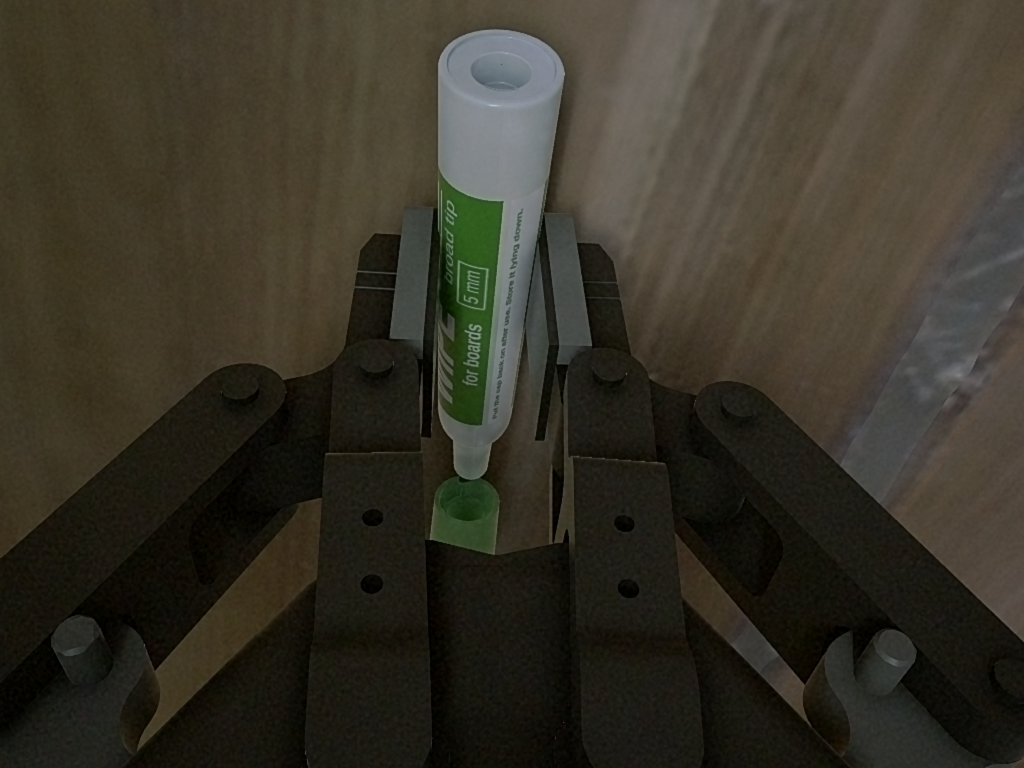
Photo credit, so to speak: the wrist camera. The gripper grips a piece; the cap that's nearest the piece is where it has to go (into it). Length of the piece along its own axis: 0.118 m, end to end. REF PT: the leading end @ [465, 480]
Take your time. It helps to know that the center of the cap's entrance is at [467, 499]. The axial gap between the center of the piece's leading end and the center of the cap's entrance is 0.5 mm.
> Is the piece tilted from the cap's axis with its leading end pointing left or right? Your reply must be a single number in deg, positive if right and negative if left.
1
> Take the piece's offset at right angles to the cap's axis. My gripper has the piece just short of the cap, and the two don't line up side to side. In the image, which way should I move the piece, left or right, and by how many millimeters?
Right, 0.8 mm
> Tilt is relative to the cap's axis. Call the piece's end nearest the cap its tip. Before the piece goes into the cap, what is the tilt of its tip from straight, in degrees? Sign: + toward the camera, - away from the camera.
-12°
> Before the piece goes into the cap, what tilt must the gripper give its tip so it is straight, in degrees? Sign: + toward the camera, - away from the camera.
+12°
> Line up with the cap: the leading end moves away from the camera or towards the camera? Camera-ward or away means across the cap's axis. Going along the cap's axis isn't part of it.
towards
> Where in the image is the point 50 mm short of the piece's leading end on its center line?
[474, 354]
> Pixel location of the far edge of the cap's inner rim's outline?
[469, 478]
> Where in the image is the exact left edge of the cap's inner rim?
[439, 496]
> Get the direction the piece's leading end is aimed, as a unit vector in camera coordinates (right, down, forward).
[-0.08, 0.59, 0.80]
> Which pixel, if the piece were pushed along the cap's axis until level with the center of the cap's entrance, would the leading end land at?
[465, 482]
